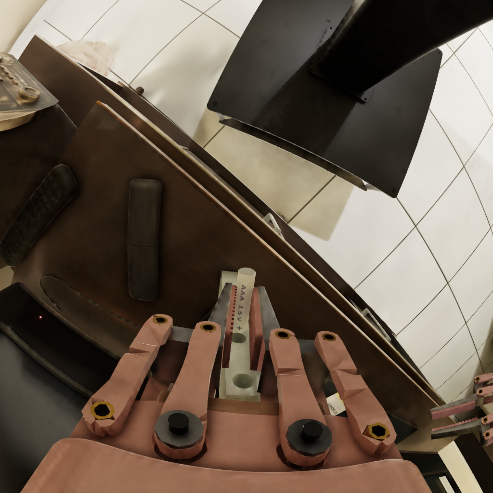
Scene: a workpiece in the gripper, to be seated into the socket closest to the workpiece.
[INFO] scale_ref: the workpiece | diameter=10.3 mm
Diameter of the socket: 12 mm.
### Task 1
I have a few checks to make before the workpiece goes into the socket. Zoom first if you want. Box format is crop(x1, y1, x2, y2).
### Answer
crop(190, 260, 290, 360)
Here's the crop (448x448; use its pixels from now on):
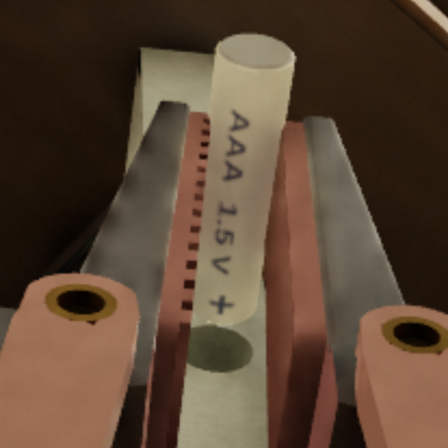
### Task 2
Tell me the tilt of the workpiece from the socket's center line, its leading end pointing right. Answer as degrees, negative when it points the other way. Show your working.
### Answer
Leading end at (220, 310)
30 mm back along its center line: (243, 141)
If it were straight, that would be at (249, 134)
The difference has a component of 4.4 px left
At about 7.33 px/mm, that's 4.4 / 7.33 = 0.6 mm
Its back end leans asin(0.6 / 30) = 1° that way, so its leading end points right
Answer: +1
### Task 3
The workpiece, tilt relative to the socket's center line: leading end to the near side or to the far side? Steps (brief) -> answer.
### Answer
Leading end at (220, 310)
30 mm back along its center line: (243, 141)
If it were straight, that would be at (249, 134)
The difference has a component of 7.3 px to the near side
At about 3.2 px/mm, that's 7.3 / 3.2 = 2.3 mm
Its back end leans asin(2.3 / 30) = 4° that way, so its leading end points to the far side
Answer: far side
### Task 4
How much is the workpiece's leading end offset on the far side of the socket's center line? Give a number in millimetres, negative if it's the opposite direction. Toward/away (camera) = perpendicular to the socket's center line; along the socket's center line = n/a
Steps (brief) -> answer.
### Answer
Leading end at (220, 310), socket at (214, 348)
Gap along the axis ≈ 8.4 mm
Pushed straight in, it lands at (213, 354)
Its miss has a component of 5.8 px to the near side
Scale that way ≈ 3.83 px/mm
Offset = 5.8 / 3.83 = 1.5 mm
Answer: -1.5
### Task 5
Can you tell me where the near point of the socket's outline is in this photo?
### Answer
(210, 371)
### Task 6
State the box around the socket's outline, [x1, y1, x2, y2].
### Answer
[175, 325, 253, 372]
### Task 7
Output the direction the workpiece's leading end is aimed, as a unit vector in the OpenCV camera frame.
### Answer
[-0.12, 0.93, 0.35]
